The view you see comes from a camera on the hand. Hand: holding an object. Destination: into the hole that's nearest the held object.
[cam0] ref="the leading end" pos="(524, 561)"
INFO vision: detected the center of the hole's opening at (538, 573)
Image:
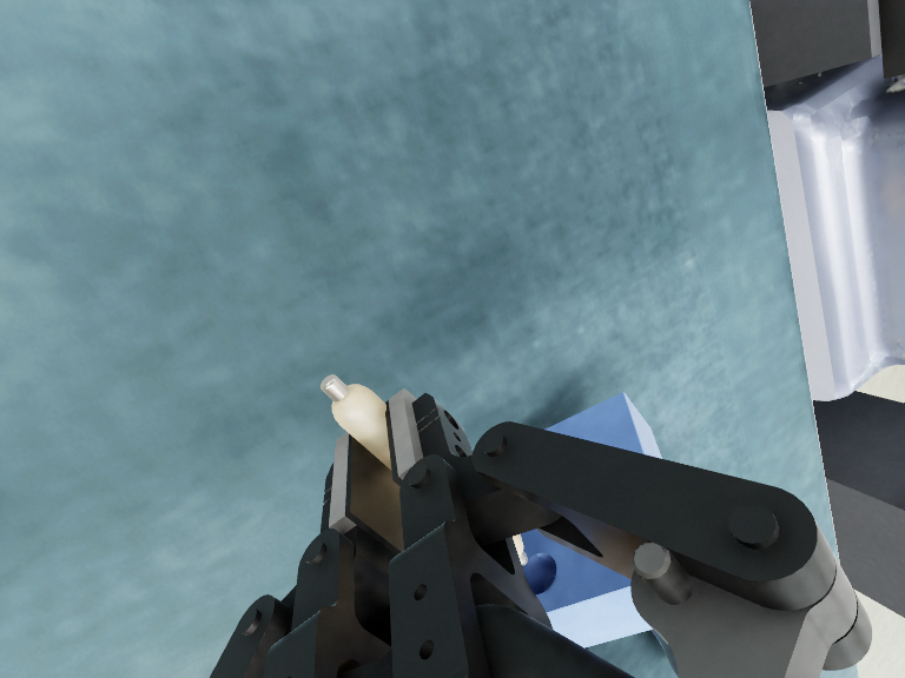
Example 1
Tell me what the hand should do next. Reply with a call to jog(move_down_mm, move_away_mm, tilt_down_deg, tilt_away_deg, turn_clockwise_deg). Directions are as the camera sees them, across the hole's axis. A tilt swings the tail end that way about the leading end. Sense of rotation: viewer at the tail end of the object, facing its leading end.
jog(-0.2, 0.5, 0, 1, 0)
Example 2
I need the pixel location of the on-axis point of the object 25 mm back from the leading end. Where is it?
(483, 524)
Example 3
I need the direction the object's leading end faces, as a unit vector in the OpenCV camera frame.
[0.60, 0.68, 0.43]
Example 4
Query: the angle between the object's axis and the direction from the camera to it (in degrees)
43
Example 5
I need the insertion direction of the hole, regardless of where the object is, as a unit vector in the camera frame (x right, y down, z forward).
[0.61, 0.68, 0.41]
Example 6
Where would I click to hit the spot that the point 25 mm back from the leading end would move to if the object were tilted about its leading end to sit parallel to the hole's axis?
(482, 523)
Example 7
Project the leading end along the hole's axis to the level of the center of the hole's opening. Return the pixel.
(538, 574)
